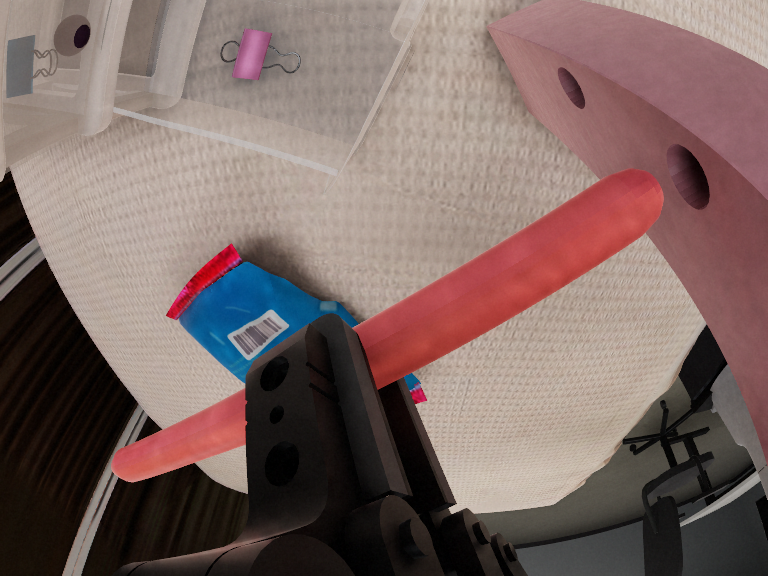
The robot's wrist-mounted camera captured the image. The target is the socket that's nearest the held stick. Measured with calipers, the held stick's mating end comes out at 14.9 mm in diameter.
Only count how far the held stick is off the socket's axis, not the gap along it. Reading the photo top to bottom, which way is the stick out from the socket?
Toward the top
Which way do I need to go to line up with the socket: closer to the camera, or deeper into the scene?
Closer to the camera.
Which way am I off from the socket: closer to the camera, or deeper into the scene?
Deeper into the scene.
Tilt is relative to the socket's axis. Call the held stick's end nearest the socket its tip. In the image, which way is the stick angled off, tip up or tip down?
Tip up
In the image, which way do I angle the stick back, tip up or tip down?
Tip down
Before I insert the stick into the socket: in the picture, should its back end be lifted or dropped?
Lifted
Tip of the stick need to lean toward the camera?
Yes
